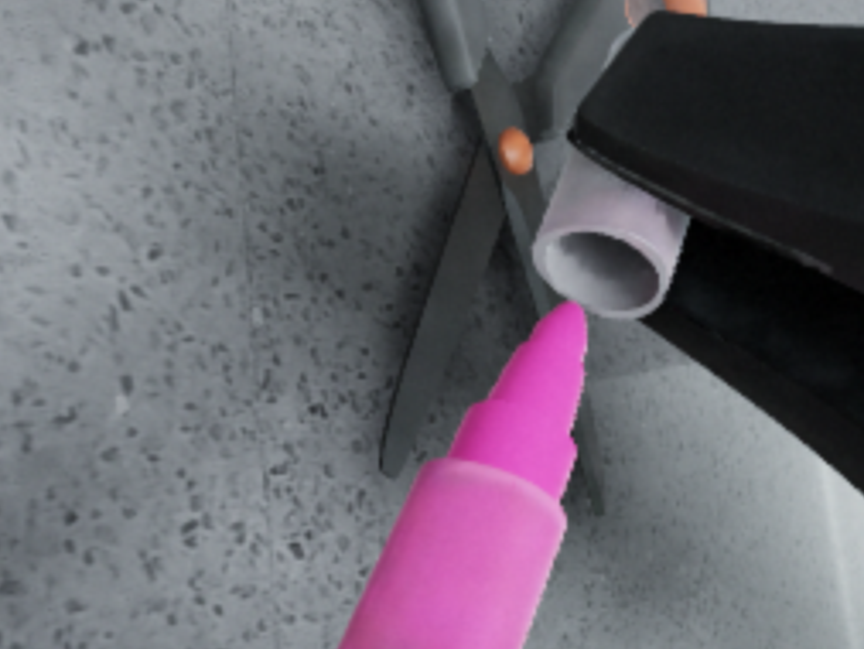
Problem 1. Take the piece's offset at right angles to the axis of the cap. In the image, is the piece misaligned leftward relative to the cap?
Yes
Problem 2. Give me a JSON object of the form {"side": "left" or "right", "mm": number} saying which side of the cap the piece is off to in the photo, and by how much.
{"side": "left", "mm": 2}
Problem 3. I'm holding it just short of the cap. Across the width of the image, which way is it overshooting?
To the left.
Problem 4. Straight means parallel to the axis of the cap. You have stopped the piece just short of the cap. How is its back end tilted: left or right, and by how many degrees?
Left, 2°
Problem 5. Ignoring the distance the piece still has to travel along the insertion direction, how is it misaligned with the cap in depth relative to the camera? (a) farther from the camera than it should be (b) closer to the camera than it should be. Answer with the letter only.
a
